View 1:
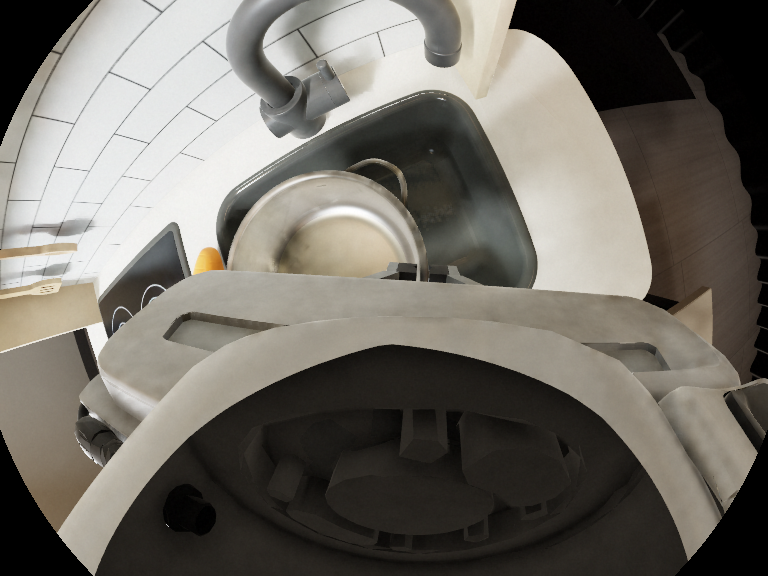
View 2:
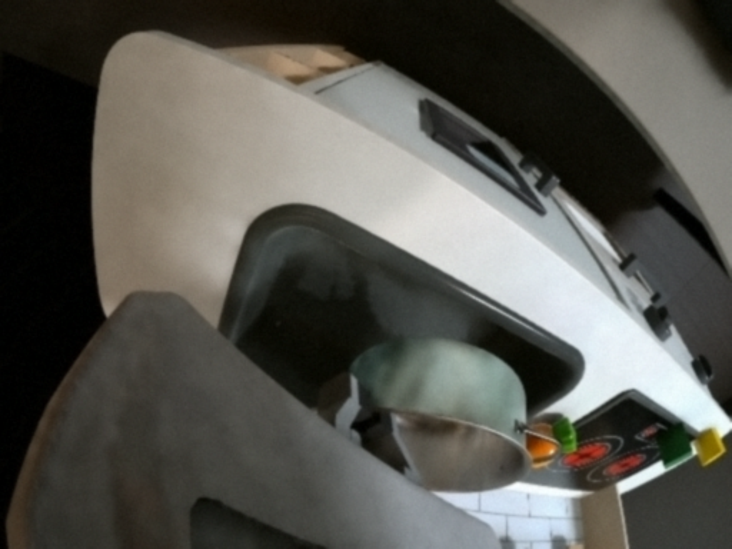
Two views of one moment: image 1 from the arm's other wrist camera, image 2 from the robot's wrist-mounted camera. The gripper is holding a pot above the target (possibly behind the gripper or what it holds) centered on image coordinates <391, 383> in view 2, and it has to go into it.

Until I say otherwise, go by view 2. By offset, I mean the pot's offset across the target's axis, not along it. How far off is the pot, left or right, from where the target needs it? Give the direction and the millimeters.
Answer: 29.2 mm right
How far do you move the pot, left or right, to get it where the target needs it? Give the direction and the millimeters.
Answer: 29.2 mm left
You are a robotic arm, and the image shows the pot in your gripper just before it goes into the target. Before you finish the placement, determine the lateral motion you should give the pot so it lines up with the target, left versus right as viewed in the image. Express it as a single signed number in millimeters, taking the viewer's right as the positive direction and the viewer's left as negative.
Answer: -29.2 mm
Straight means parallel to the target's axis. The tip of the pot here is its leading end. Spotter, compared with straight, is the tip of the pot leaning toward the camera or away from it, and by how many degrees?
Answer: Toward the camera, 2.3°
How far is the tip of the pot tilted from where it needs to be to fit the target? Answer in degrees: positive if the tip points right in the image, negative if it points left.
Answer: +8.9°
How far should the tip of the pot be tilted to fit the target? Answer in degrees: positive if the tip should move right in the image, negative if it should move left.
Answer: -8.9°
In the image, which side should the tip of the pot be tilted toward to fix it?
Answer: Left
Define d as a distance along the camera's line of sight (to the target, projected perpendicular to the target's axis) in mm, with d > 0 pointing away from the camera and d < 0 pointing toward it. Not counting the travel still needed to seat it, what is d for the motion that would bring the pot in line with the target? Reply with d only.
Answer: 11.4
